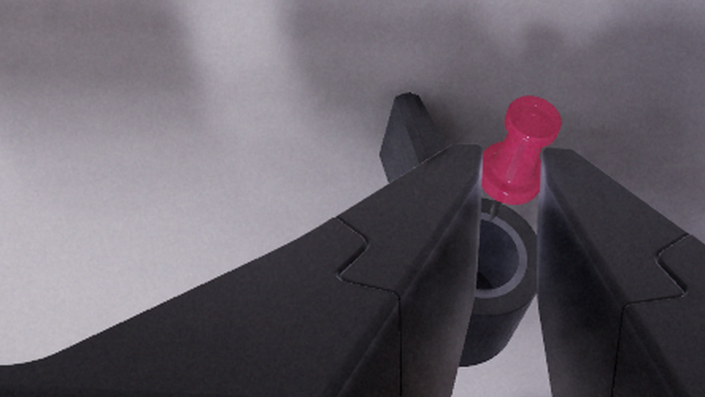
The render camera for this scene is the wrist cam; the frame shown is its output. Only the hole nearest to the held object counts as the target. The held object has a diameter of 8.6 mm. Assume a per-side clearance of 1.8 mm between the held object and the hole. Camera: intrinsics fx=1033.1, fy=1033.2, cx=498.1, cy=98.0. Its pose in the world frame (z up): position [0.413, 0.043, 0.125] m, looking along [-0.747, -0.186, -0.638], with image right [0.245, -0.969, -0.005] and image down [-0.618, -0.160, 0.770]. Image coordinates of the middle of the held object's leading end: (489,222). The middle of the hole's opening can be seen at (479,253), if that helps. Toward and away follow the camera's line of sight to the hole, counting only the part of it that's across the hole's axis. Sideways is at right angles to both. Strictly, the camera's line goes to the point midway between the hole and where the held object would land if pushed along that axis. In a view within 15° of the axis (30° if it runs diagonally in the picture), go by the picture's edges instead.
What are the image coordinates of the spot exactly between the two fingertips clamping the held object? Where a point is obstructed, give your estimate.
(517,170)

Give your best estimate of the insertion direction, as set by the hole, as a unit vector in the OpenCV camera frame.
[-0.25, 0.62, 0.75]

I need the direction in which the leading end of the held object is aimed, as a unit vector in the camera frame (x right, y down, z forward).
[-0.24, 0.63, 0.74]

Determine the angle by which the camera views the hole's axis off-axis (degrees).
33°

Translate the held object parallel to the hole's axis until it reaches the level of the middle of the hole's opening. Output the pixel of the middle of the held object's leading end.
(465,275)

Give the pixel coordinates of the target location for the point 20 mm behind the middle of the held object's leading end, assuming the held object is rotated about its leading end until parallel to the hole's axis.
(529,134)

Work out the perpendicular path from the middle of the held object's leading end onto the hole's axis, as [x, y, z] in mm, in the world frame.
[0.0, -2.1, -4.1]

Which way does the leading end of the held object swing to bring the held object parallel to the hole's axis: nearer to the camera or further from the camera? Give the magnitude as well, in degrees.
0°

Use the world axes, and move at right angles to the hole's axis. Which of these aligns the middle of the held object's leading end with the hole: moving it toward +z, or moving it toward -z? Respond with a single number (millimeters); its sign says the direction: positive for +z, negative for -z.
-4.1

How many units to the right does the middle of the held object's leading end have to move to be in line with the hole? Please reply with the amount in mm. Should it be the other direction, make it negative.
0.5

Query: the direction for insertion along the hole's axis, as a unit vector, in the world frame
[-1.00, 0.00, 0.00]

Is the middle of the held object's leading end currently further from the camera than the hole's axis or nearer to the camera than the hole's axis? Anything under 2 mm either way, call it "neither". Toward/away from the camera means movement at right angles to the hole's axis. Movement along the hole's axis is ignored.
Nearer

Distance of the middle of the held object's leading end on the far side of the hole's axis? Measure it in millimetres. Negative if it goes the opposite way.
-4.5

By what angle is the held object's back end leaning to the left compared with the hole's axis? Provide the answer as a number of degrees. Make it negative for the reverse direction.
1
